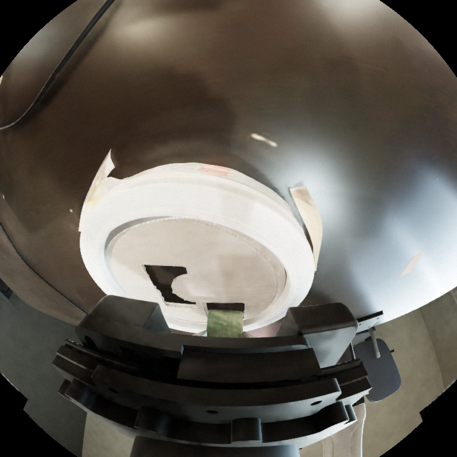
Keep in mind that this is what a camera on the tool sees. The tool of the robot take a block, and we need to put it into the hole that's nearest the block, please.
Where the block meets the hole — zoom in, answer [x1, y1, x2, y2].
[200, 260, 300, 360]
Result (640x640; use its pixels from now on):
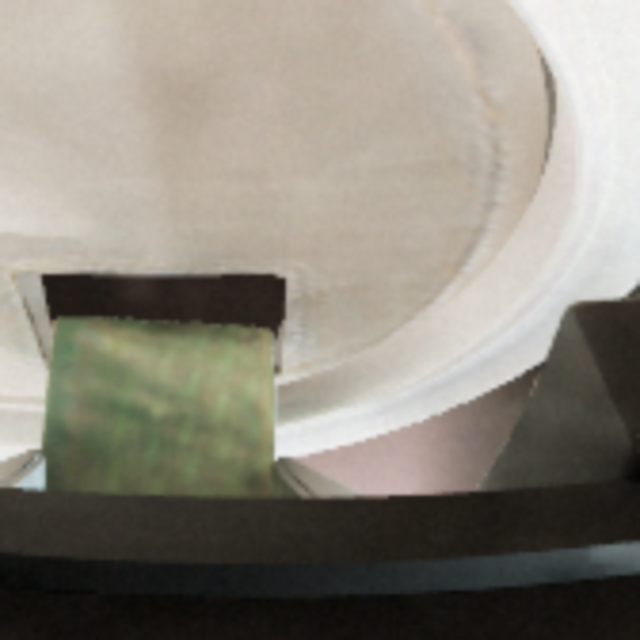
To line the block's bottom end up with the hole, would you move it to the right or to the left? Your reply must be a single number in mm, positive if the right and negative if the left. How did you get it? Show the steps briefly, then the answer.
Leading end at (159, 361), hole at (157, 330)
Gap along the axis ≈ 3.4 mm
Pushed straight in, it lands at (160, 340)
Its miss has a component of 3.2 px to the right
Scale that way ≈ 6.96 px/mm
Offset = 3.2 / 6.96 = 0.5 mm
So: -0.5
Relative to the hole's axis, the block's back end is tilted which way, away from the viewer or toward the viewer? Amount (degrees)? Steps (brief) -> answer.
Leading end at (159, 361)
20 mm back along its center line: (153, 489)
If it were straight, that would be at (153, 489)
The difference has a component of 0.2 px toward the viewer
At about 2.15 px/mm, that's 0.2 / 2.15 = 0.1 mm
Its back end leans asin(0.1 / 20) = 0° that way
So: 0°
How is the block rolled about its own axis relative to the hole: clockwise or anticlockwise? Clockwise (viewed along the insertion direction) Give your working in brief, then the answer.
Across its leading end, its midline runs from (55, 354) to (262, 366)
Matched to the hole, that would run from (56, 359) to (263, 361)
So it's rolled about 7° clockwise
So: Clockwise
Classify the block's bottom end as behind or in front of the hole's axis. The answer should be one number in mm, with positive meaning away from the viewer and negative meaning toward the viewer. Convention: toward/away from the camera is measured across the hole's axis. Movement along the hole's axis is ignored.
3.7
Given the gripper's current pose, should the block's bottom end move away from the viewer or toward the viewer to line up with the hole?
Toward
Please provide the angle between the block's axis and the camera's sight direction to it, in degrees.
66°
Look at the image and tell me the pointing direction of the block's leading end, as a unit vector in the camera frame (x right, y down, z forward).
[0.03, -0.63, 0.78]
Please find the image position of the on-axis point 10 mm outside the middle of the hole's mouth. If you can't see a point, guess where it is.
(154, 392)
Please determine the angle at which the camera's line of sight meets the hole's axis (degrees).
65°
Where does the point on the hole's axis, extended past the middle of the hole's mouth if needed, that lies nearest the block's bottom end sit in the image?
(156, 351)
